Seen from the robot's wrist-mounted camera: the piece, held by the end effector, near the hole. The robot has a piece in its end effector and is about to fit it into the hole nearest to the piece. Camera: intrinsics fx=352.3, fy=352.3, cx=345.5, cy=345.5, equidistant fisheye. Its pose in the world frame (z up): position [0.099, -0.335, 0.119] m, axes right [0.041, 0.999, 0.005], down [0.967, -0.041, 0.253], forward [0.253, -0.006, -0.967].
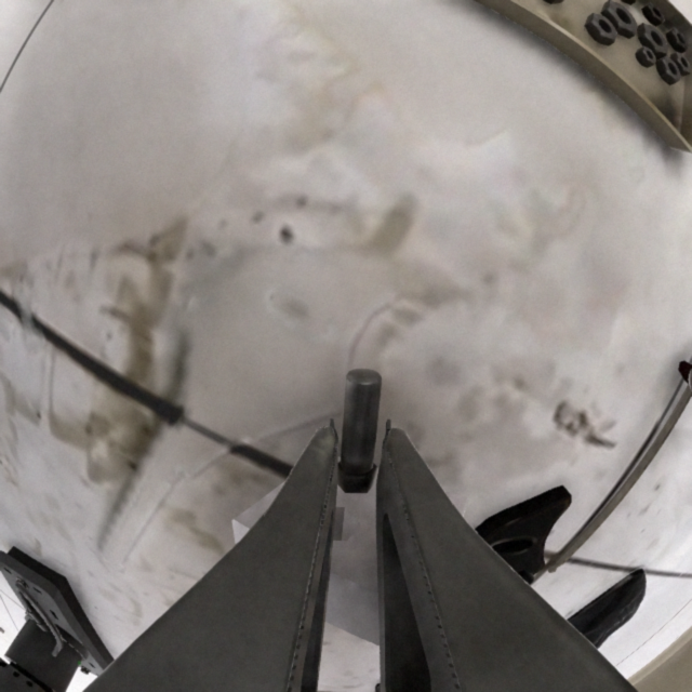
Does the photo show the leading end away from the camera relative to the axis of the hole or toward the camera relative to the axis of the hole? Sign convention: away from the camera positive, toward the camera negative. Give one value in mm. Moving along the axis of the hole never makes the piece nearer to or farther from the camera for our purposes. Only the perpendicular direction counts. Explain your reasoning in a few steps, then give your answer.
Leading end at (355, 483), hole at (330, 522)
Gap along the axis ≈ 16.8 mm
Pushed straight in, it lands at (349, 527)
Its miss has a component of 3.8 px toward the camera
Scale that way ≈ 2.29 px/mm
Offset = 3.8 / 2.29 = 1.7 mm
=> -1.7
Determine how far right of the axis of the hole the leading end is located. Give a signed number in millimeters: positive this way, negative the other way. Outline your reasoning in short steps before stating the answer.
Leading end at (355, 483), hole at (330, 522)
Gap along the axis ≈ 16.8 mm
Pushed straight in, it lands at (349, 527)
Its miss has a component of 19.5 px right
Scale that way ≈ 3.45 px/mm
Offset = 19.5 / 3.45 = 5.7 mm
=> 5.7
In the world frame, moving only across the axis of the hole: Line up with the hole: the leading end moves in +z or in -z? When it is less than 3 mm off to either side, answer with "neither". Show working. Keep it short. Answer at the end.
Move right ≈ -5.7 mm, along [0.12, 0.99, 0.06]
Move away from the camera ≈ 1.6 mm, along [0.01, 0.05, -1.00]
z: -5.7 × 0.06 + 1.6 × -1.0 = -1.9 mm
=> neither
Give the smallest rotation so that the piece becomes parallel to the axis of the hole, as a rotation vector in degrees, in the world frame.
[0, -4, -1]
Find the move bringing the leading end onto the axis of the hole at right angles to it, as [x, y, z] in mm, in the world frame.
[-0.6, -5.5, -2.0]
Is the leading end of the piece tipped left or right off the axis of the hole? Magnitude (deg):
right, 1°
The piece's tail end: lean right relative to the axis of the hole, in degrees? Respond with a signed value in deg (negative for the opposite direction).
-1
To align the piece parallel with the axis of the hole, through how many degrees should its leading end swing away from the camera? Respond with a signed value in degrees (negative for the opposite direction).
-4
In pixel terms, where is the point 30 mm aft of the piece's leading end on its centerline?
(363, 380)
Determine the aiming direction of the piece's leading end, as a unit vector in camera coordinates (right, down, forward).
[-0.05, 0.95, 0.32]
